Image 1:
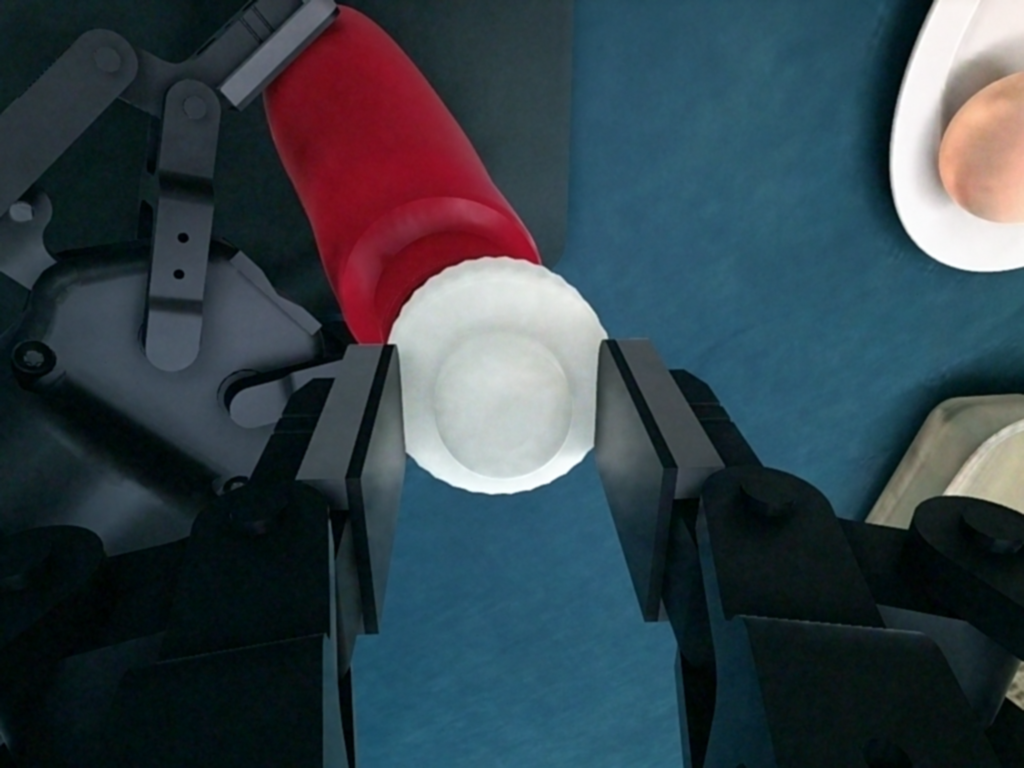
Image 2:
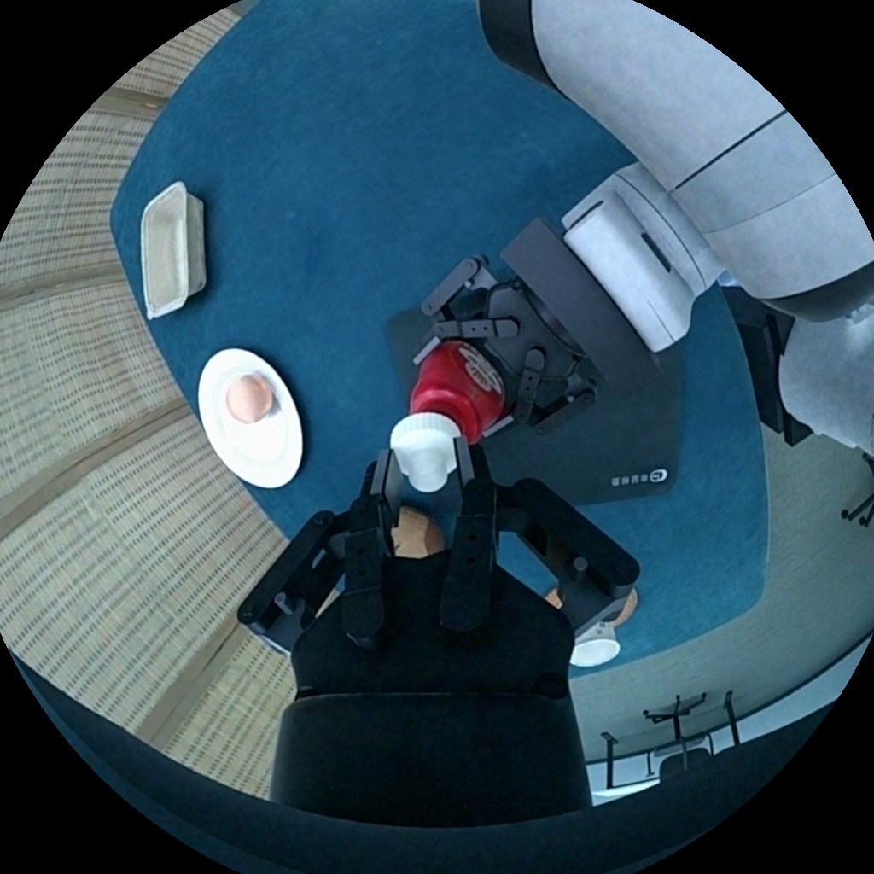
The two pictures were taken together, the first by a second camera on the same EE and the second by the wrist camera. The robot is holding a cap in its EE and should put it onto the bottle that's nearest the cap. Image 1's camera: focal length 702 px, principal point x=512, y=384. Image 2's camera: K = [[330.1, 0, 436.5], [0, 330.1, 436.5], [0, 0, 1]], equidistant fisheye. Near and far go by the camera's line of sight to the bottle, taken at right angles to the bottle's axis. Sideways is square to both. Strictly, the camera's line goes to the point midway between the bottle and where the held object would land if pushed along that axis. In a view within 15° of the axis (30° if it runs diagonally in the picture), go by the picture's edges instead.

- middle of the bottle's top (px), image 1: x=461, y=329
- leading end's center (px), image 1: x=496, y=367
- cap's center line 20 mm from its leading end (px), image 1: x=501, y=399
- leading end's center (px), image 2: x=426, y=439
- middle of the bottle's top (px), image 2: x=437, y=430
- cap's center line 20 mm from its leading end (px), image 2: x=427, y=466
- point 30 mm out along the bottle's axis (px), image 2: x=423, y=453
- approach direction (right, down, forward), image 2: [0.23, -0.40, 0.89]
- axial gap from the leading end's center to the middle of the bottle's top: 13.0 mm
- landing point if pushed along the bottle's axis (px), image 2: x=431, y=430
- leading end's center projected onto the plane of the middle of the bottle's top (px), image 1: x=478, y=329
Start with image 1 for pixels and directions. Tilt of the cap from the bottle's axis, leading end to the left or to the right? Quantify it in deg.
4.4 deg right
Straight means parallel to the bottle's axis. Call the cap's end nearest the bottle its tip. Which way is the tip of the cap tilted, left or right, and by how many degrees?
Right, 4.4 degrees
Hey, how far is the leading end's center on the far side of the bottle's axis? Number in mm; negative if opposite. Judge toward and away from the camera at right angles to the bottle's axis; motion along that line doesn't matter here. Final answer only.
+1.5
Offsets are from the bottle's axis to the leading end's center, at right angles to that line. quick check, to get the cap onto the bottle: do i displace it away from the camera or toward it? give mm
toward the camera, 1.5 mm
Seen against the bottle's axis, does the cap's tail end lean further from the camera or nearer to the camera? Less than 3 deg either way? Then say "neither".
nearer
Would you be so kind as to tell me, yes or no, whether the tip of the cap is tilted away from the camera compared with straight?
Yes
